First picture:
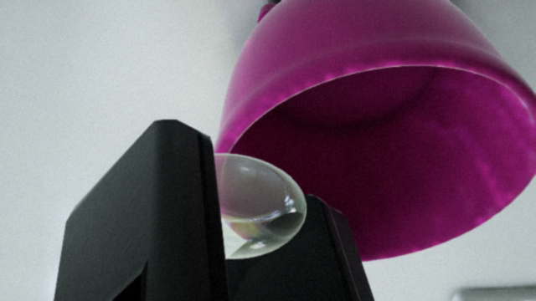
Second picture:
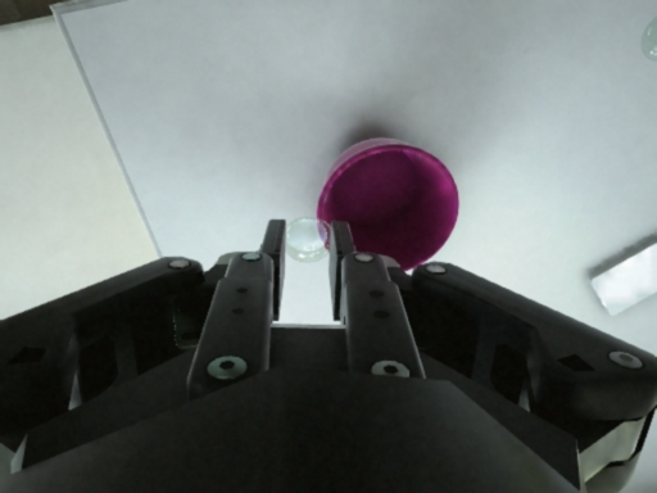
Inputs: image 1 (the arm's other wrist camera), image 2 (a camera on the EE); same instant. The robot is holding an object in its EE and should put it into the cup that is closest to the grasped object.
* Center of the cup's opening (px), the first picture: (376, 182)
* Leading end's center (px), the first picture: (229, 189)
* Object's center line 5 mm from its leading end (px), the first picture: (225, 224)
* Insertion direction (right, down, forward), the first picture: [-0.08, -0.77, 0.63]
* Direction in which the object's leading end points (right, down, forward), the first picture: [0.04, -0.79, 0.61]
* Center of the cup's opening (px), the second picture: (388, 215)
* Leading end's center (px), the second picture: (307, 235)
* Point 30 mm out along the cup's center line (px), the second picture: (406, 253)
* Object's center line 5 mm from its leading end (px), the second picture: (307, 243)
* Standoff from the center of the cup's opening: 1.55 cm
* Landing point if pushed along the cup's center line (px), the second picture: (305, 217)
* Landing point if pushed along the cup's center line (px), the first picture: (225, 101)
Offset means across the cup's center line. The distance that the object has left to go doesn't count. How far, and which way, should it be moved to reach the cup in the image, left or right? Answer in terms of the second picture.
32.0 mm right
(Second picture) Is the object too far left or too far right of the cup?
left
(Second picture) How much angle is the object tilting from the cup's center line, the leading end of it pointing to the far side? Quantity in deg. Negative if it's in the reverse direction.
-4
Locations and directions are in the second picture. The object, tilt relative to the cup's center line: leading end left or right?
Right
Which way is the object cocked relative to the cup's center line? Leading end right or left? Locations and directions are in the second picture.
Right
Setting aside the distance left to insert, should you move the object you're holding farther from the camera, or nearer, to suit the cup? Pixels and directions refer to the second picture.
Farther
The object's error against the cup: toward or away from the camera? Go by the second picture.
Toward
